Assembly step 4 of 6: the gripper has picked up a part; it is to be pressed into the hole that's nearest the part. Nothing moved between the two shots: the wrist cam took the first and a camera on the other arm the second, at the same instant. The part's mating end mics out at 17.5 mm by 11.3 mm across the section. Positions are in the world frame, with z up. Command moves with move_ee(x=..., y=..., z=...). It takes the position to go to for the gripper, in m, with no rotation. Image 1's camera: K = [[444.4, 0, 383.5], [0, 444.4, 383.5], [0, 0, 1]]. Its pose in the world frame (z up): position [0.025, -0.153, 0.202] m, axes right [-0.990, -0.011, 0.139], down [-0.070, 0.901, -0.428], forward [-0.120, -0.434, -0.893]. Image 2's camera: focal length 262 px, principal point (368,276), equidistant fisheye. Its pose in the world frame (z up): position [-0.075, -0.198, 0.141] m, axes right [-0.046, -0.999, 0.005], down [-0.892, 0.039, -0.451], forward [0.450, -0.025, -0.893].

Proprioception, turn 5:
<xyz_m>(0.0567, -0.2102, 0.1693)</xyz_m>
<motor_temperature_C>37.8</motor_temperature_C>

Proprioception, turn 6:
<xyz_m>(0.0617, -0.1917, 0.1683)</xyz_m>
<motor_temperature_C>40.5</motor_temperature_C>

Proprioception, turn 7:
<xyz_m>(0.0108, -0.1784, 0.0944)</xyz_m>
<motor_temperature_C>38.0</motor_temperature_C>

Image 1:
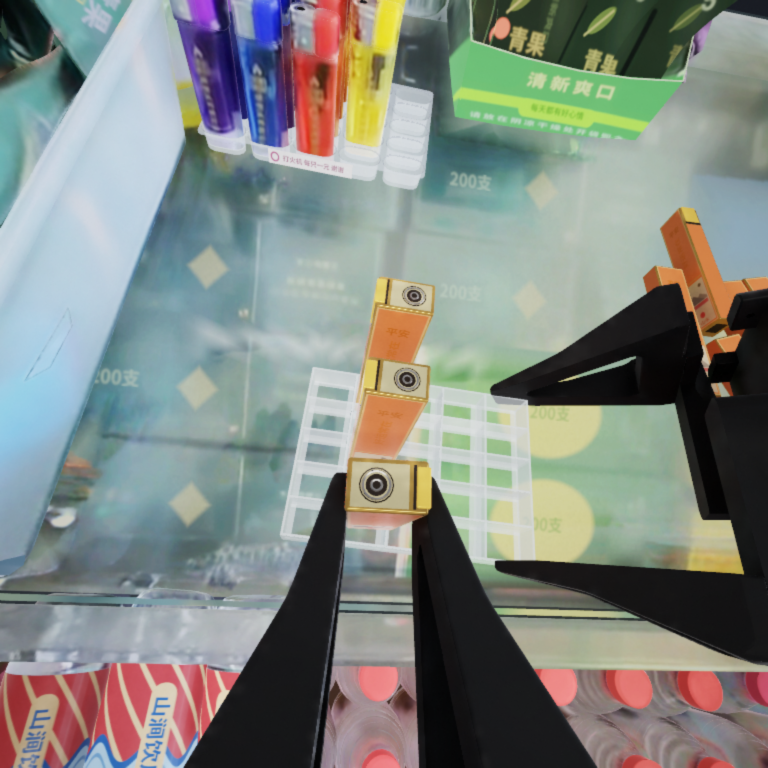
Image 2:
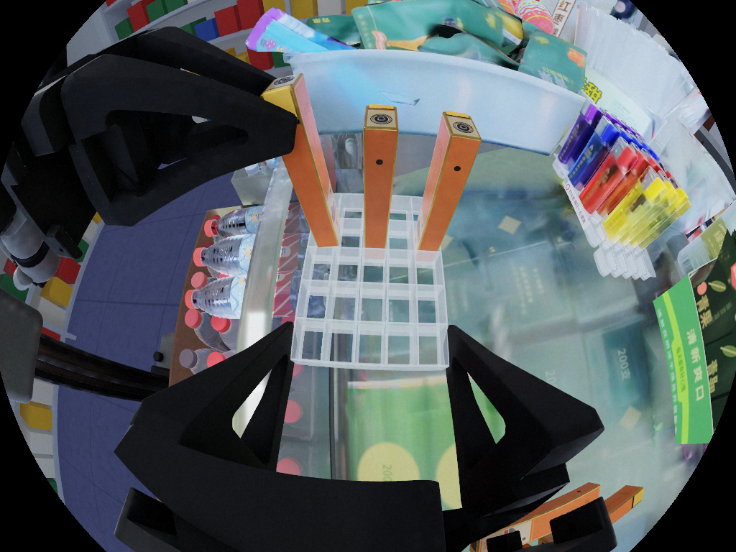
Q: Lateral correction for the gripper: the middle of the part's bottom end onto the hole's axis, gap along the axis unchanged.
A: move_ee(x=0.0137, y=-0.1747, z=0.0944)
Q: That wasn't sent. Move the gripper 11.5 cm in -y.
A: move_ee(x=0.0108, y=-0.2934, z=0.0944)
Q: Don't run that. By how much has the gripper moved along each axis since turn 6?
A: (-0.0509, 0.0133, -0.0739)
